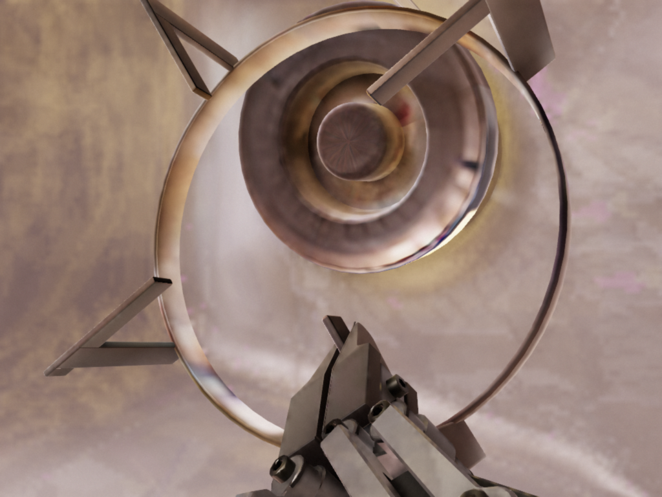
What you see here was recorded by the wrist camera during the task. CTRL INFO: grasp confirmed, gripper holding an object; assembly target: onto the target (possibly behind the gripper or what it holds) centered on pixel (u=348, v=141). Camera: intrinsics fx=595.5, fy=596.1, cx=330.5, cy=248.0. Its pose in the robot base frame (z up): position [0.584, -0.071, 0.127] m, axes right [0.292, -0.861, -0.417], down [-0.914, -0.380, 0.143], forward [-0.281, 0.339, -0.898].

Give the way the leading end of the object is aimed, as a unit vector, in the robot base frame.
[-0.25, -0.14, -0.96]
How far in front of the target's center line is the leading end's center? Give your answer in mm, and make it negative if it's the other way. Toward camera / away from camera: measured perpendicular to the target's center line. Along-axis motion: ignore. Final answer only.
+19
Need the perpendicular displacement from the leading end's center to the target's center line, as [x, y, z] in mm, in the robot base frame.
[28.6, 34.3, 0.0]
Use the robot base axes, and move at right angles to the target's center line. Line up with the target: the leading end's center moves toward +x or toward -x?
+x
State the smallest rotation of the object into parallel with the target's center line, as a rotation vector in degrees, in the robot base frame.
[8, -14, 0]
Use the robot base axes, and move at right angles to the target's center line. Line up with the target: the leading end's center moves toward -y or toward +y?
+y
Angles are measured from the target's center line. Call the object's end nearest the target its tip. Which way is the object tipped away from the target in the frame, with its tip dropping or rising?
dropping
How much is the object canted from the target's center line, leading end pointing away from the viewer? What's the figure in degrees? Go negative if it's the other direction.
-1
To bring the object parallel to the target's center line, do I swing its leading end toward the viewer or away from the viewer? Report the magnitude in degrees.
away, 1°
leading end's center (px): [341, 228]
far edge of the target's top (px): [258, 153]
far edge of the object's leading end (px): [175, 240]
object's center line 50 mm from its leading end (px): [281, 203]
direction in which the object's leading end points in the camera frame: [0.45, 0.14, 0.88]
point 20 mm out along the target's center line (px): [332, 140]
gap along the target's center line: 62 mm
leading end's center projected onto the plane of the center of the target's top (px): [389, 215]
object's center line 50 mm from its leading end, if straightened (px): [285, 244]
